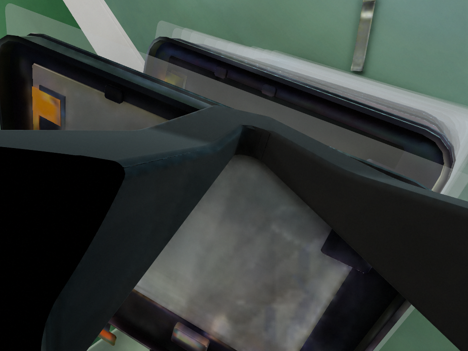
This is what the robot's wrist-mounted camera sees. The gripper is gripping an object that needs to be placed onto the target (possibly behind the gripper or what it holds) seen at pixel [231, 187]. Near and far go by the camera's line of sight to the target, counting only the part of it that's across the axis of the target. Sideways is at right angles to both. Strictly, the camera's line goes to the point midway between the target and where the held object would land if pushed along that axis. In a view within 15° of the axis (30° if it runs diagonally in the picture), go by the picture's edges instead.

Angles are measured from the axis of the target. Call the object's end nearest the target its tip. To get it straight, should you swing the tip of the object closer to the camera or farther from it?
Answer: closer
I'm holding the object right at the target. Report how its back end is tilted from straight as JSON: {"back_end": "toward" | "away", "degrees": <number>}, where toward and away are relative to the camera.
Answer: {"back_end": "toward", "degrees": 5.3}
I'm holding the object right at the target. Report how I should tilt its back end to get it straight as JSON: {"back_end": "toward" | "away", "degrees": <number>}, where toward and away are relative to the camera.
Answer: {"back_end": "away", "degrees": 5.3}
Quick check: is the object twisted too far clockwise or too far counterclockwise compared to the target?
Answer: clockwise
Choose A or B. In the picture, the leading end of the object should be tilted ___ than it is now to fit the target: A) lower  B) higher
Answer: A
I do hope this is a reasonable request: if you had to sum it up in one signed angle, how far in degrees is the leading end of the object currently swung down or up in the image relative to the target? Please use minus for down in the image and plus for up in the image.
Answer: +14.1°
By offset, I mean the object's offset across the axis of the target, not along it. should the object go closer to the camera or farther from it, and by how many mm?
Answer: closer to the camera, 2.8 mm
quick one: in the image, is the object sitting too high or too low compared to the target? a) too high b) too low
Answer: b
